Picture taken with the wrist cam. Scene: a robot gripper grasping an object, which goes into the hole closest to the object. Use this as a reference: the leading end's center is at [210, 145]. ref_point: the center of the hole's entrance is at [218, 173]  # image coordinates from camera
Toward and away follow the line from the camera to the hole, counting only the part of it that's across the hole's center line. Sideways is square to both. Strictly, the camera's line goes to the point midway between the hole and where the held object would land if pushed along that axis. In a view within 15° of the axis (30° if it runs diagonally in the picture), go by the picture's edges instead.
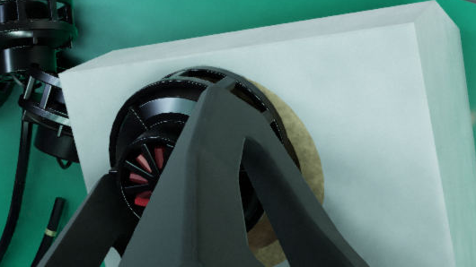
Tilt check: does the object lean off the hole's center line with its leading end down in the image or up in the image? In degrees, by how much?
1 degree up
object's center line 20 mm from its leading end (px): [173, 175]
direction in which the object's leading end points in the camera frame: [0.46, -0.24, 0.85]
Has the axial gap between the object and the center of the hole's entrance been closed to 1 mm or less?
yes
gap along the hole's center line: 1 mm
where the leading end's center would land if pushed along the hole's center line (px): [211, 144]
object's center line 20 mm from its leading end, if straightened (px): [172, 175]
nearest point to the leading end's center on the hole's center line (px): [217, 174]
